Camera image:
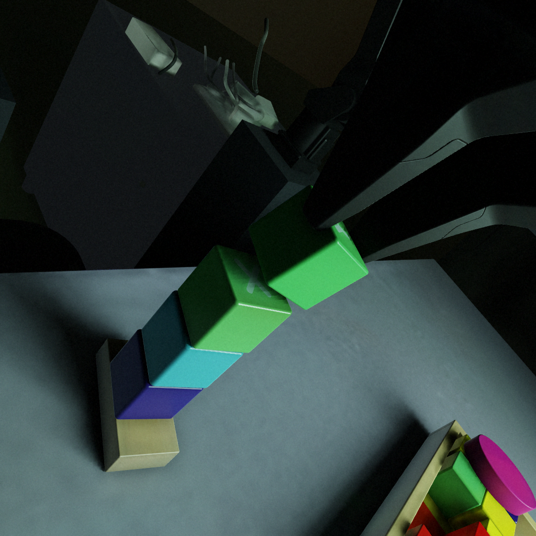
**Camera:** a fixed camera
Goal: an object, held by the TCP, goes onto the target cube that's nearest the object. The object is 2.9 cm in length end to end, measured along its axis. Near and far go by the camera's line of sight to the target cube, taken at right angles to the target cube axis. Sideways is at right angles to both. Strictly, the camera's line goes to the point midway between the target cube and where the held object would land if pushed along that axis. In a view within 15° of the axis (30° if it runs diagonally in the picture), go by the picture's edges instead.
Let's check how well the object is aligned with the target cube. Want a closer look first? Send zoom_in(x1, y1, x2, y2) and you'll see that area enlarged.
zoom_in(150, 140, 380, 370)
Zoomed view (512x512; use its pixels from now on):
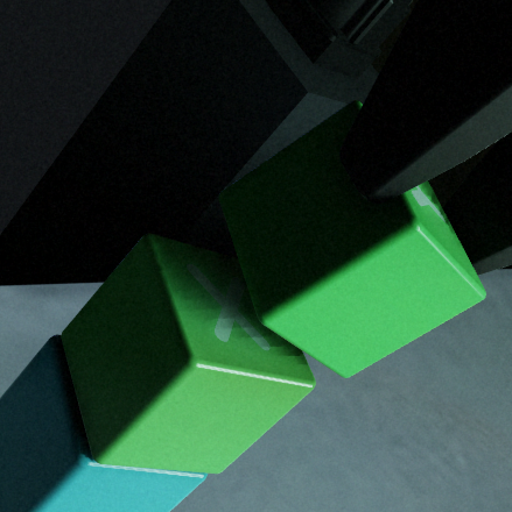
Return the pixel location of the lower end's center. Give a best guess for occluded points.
[281, 288]
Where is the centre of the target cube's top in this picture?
[233, 307]
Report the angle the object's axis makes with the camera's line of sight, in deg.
73°
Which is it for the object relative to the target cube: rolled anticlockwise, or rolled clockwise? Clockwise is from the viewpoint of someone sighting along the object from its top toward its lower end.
clockwise
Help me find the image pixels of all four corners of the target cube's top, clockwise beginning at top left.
[143, 227], [266, 263], [322, 387], [192, 363]
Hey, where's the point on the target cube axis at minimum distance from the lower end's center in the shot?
[254, 285]
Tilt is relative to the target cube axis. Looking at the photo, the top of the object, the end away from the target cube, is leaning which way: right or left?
right
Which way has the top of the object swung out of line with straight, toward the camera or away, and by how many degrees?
Away from the camera, 10°
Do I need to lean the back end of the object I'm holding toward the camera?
Yes.
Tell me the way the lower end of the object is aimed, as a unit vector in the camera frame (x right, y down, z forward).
[-0.80, 0.51, 0.31]
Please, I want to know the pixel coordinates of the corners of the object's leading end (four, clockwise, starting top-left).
[213, 190], [300, 260], [346, 383], [257, 324]
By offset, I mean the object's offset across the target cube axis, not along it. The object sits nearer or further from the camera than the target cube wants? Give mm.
Further, 6.0 mm.
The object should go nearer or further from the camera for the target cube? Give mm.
Nearer, 6.0 mm.
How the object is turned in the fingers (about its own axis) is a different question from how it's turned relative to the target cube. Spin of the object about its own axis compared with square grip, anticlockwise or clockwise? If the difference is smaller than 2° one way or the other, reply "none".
clockwise
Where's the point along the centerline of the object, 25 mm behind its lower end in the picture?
[402, 212]
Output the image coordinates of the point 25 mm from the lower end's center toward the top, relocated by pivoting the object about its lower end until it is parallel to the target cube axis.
[376, 191]
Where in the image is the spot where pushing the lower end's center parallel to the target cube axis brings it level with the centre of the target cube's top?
[260, 309]
